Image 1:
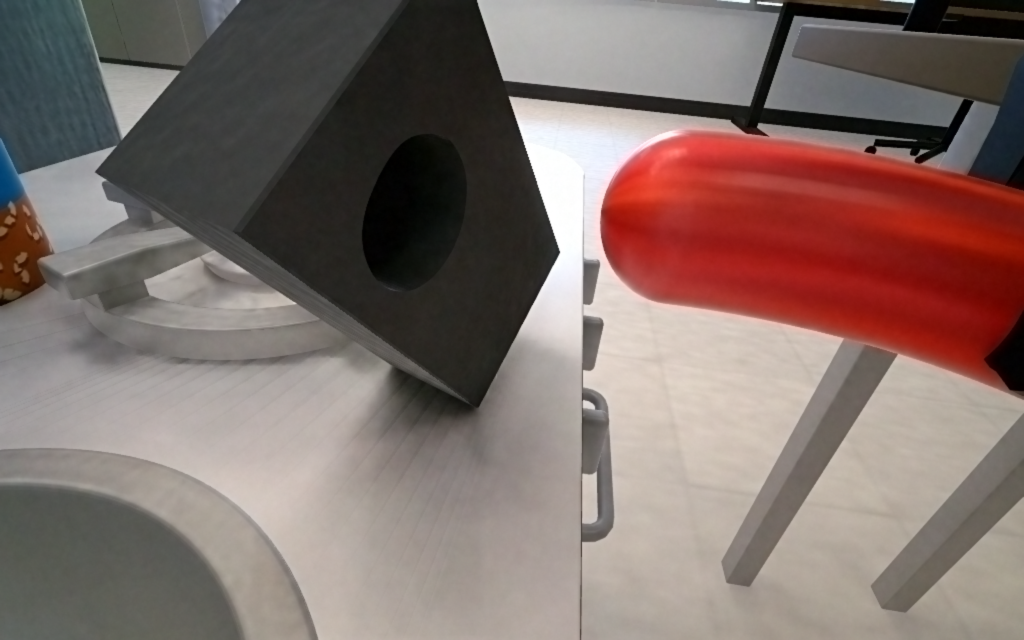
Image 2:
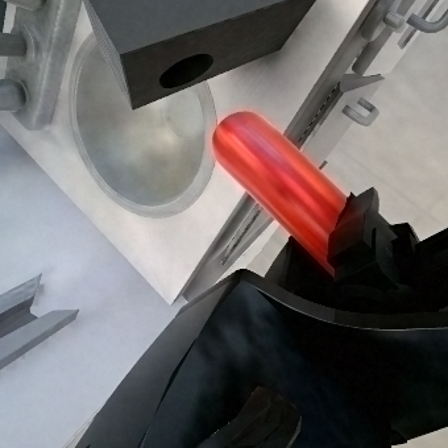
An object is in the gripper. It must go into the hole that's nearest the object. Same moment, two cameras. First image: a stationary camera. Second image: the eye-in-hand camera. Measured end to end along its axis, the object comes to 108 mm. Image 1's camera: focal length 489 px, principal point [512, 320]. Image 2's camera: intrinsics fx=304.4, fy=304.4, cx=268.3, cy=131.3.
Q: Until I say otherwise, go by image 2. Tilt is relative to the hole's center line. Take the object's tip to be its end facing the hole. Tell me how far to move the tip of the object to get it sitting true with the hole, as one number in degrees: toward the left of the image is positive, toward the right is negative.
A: -15°

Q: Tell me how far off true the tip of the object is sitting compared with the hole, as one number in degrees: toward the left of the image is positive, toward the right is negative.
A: 15°

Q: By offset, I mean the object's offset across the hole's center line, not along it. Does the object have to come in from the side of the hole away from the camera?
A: No

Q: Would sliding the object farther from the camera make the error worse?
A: No

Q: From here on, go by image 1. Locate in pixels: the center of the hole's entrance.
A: [421, 215]

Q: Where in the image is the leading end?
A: [606, 191]

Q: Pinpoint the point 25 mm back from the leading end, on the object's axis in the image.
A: [767, 245]

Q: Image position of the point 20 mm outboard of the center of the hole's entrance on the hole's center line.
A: [519, 247]

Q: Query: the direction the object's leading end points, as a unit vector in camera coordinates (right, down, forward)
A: [-0.92, -0.36, 0.14]

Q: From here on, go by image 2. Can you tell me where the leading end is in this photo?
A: [221, 121]

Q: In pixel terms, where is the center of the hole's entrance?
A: [186, 71]

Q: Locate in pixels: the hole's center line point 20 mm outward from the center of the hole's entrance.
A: [208, 110]

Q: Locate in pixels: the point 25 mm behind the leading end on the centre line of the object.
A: [266, 165]

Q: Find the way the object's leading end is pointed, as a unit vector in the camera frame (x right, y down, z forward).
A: [-0.71, -0.70, 0.03]

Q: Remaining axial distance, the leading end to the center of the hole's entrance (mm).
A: 29.3 mm

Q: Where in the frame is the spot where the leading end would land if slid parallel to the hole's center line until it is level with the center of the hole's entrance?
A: [186, 59]

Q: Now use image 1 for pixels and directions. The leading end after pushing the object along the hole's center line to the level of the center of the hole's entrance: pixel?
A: [453, 152]

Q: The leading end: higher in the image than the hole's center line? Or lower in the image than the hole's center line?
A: Higher

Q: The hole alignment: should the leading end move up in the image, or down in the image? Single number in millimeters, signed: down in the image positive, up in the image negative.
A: 11.9
